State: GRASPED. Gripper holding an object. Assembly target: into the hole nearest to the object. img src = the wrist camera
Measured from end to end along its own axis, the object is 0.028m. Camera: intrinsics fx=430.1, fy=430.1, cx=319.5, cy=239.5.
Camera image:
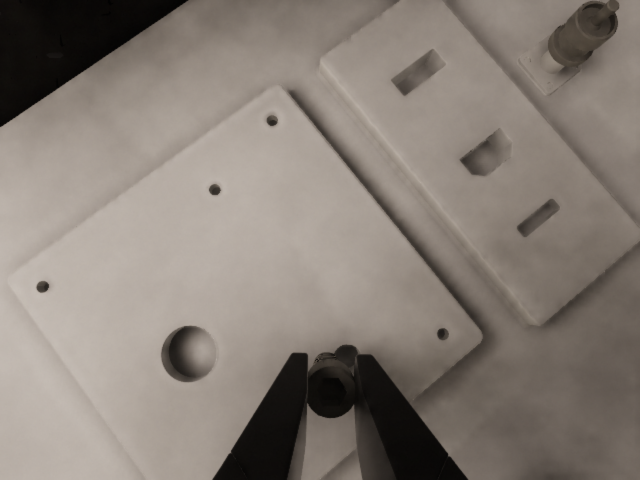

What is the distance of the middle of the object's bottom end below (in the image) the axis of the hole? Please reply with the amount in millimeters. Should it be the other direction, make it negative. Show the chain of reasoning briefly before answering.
Leading end at x=326, y=364, hole at x=347, y=359
Gap along the axis ≈ 2.9 mm
Pushed straight in, it lands at x=325, y=363
Its miss has a component of 4.2 px down in the image
Scale that way ≈ 3.24 px/mm
Offset = 4.2 / 3.24 = 1.3 mm
Answer: 1.3
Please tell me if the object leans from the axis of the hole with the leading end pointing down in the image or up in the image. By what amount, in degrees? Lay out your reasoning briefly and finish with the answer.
Leading end at x=326, y=364
20 mm back along its center line: x=329, y=382
If it were straight, that would be at x=330, y=377
The difference has a component of 5.5 px down in the image
At about 3.92 px/mm, that's 5.5 / 3.92 = 1.4 mm
Its tail end leans asin(1.4 / 20) = 4° that way, so its leading end points up in the image
Answer: up, 4 degrees
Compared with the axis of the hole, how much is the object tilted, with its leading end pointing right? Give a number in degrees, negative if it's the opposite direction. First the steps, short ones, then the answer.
Leading end at x=326, y=364
20 mm back along its center line: x=329, y=382
If it were straight, that would be at x=330, y=377
The difference has a component of 0.5 px left
At about 3.79 px/mm, that's 0.5 / 3.79 = 0.1 mm
Its tail end leans asin(0.1 / 20) = 0° that way
Answer: 0
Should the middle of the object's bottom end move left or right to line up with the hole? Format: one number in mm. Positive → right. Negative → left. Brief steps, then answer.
Leading end at x=326, y=364, hole at x=347, y=359
Gap along the axis ≈ 2.9 mm
Pushed straight in, it lands at x=325, y=363
Its miss has a component of 21.7 px left
Scale that way ≈ 3.15 px/mm
Offset = 21.7 / 3.15 = 6.9 mm
Answer: 6.9
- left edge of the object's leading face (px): x=313, y=364
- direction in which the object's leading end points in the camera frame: [-0.03, 0.05, 1.00]
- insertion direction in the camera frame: [-0.03, 0.12, 0.99]
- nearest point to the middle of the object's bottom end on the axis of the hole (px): x=348, y=360
